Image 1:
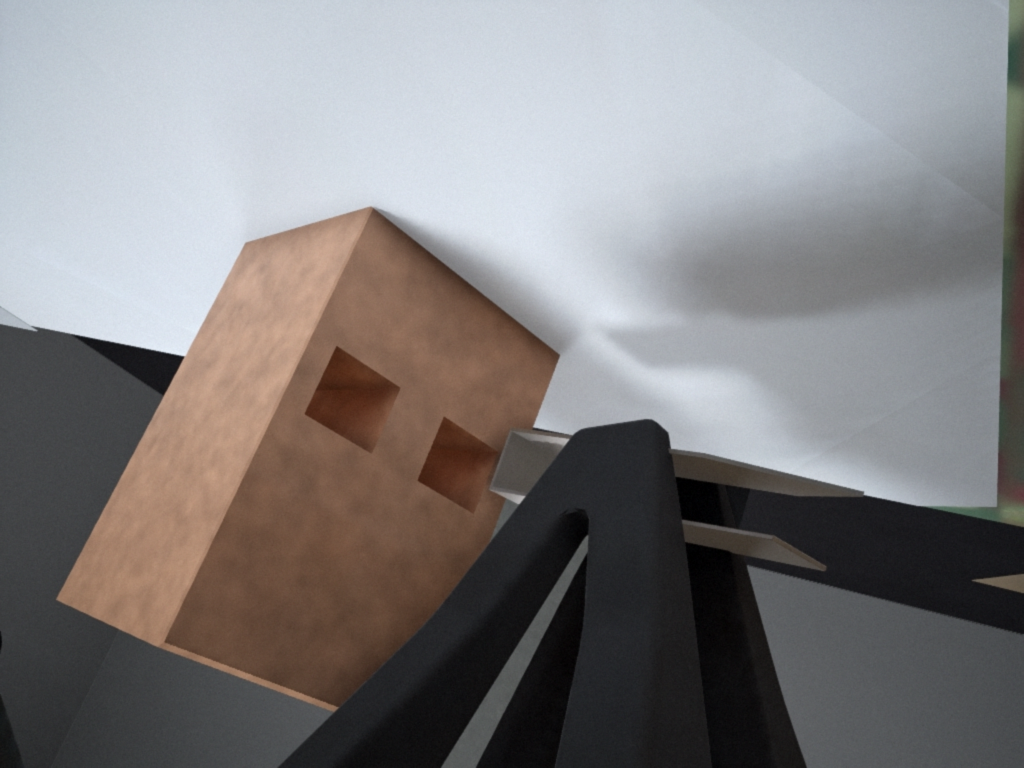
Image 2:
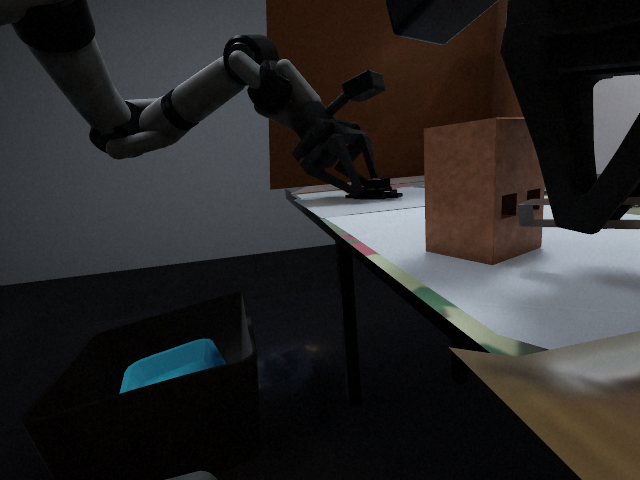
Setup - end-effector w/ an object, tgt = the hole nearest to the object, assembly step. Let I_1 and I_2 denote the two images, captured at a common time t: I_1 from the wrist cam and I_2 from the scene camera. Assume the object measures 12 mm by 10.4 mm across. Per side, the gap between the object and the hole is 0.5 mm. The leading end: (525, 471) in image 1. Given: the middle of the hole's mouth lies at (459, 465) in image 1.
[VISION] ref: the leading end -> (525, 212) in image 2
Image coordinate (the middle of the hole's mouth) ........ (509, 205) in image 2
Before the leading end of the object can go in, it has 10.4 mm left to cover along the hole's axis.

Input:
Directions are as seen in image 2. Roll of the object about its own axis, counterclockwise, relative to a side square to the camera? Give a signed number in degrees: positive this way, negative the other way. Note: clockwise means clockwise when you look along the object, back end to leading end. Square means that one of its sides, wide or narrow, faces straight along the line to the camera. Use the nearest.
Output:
13

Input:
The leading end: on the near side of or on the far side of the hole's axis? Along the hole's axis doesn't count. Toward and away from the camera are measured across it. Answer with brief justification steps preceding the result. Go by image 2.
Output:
Image 2: leading end at (525, 212), hole at (509, 205)
Image 1: leading end at (525, 471), hole at (459, 465)
Let g be the gap along the axis, d the offset away from image 2's camera, and s the offset downward in image 2
s ≈ 2.6 mm
In image 2 it looks 6.8 mm out along the axis: 0.87 g + 0.49 d = 6.8
In image 1 it looks 10.6 mm out along the axis: 0.63 g - 0.66 d + 0.42 s = 10.6
Solving: g = 10.4 mm, d = -4.5 mm
Answer: Near side

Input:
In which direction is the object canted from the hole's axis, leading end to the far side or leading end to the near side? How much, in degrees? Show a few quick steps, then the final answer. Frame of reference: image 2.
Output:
If it were straight, the object would be seen about 63° from end-on
It's seen about 62° from end-on
Its back end leans 63 - 62 = 1° to the near side, so its leading end points to the far side
Answer: Far side, 1 degree

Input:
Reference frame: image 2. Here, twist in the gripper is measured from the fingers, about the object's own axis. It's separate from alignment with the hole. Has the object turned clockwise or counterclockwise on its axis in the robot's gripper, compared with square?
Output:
Counterclockwise

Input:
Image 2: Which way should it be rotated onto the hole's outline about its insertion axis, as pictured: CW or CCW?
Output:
CW

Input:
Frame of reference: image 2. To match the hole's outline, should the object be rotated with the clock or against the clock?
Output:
with

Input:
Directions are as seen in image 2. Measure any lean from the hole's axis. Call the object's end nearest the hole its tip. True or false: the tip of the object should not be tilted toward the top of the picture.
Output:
False

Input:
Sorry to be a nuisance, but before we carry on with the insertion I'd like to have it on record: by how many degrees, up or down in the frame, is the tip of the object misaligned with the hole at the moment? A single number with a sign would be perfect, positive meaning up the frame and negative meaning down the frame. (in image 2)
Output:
-4°
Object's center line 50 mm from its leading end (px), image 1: (798, 517)
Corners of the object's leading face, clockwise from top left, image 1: (510, 427), (561, 455), (540, 515), (487, 489)
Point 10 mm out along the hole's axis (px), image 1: (499, 468)
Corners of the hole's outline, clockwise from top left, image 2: (501, 195), (517, 192), (516, 215), (501, 219)
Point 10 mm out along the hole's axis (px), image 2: (530, 207)
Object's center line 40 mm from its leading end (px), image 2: (635, 212)
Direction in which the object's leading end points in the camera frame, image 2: [-0.54, -0.06, 0.84]
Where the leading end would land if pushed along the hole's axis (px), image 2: (503, 210)
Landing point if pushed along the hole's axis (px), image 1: (483, 468)

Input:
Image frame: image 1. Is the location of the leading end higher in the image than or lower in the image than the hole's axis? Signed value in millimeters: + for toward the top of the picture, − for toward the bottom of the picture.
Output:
-0.3

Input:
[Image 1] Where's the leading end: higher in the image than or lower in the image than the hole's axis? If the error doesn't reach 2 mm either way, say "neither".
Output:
neither

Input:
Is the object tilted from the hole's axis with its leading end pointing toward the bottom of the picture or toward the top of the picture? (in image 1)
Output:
Up

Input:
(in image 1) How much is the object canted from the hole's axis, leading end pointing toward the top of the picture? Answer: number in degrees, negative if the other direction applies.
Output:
4
